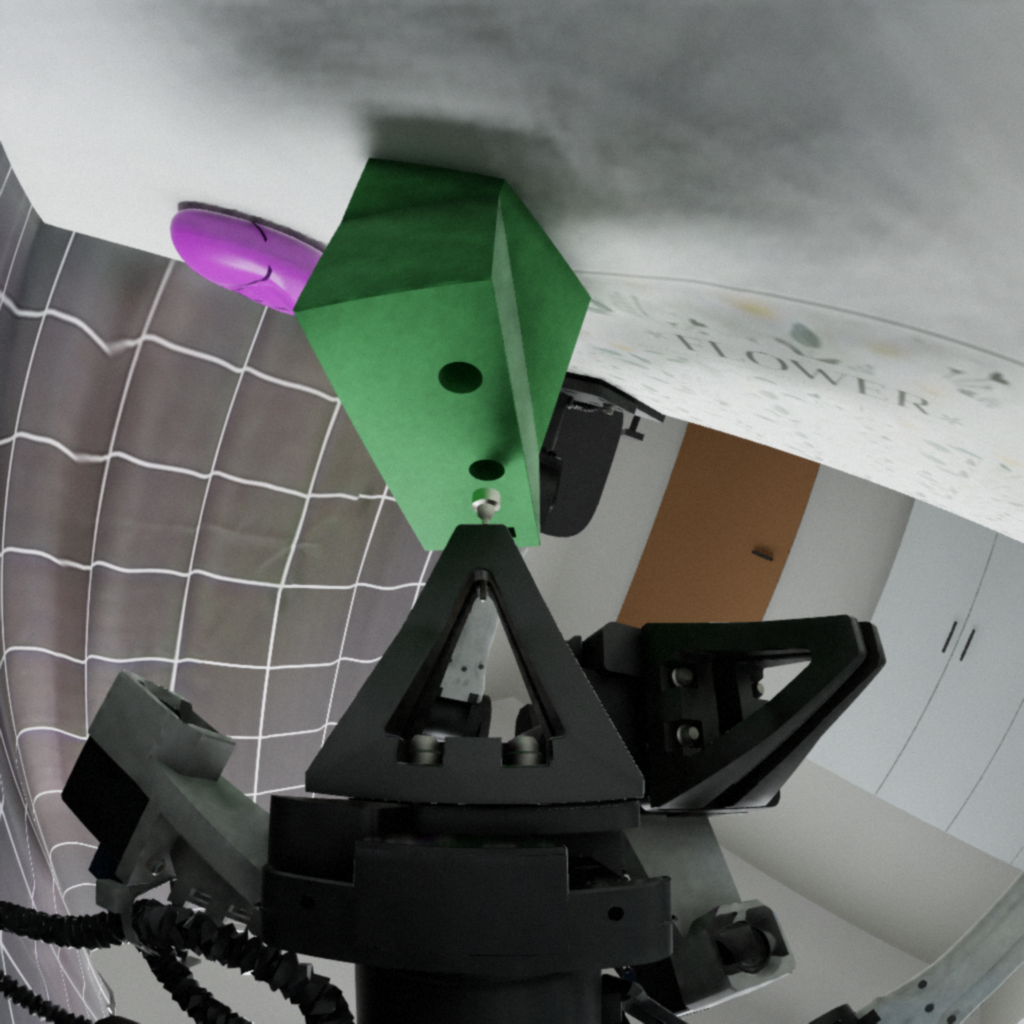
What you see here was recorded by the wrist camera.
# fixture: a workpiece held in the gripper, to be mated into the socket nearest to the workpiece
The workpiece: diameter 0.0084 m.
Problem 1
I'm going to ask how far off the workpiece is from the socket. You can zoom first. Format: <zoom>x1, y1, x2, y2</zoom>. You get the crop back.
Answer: <zoom>440, 430, 540, 530</zoom>
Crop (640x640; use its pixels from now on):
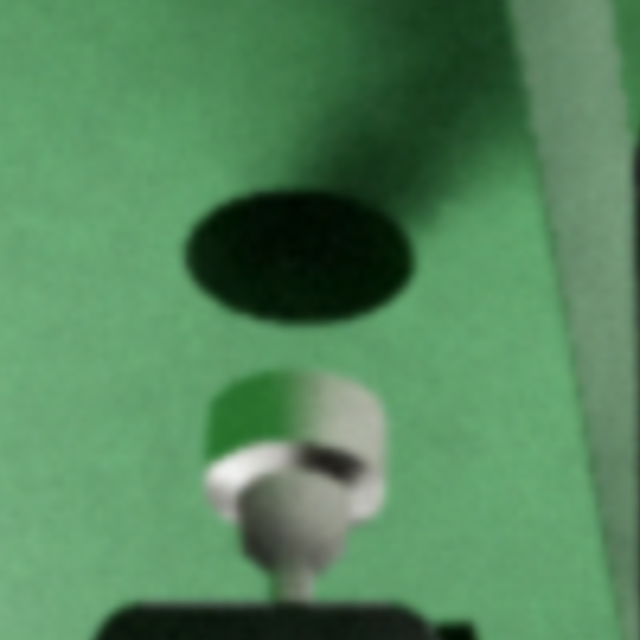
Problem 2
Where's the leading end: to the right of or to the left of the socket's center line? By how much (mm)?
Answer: 0.3 mm right
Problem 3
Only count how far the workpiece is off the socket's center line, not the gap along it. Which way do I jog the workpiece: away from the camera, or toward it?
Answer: toward
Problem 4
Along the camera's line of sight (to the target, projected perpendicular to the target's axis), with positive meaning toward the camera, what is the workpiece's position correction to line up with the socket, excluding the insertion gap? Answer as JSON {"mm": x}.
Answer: {"mm": 1.6}
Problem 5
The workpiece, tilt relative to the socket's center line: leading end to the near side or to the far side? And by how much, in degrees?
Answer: 0°
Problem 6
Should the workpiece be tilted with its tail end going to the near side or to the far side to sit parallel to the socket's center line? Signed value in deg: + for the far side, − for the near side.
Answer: 0
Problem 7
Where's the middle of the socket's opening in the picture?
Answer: [299, 259]
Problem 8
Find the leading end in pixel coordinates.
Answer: [297, 419]
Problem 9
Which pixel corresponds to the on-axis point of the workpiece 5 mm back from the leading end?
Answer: [294, 509]
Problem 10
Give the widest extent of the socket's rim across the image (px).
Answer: 230
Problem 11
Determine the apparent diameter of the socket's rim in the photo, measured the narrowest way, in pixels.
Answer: 135
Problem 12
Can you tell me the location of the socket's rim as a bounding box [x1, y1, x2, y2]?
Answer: [184, 189, 414, 325]
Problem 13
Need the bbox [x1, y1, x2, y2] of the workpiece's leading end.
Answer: [208, 369, 386, 466]
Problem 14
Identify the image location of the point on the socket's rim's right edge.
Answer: [414, 265]
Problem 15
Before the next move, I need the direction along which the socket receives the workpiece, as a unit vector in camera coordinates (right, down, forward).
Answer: [0.02, -0.85, 0.52]
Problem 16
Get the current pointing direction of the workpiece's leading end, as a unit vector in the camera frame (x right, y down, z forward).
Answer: [0.00, -0.85, 0.52]
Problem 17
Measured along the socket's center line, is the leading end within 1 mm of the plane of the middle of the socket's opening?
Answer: No
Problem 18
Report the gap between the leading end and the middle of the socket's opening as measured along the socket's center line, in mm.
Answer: 8.2
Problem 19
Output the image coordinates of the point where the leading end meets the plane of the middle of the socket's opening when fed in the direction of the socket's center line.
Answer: [304, 278]
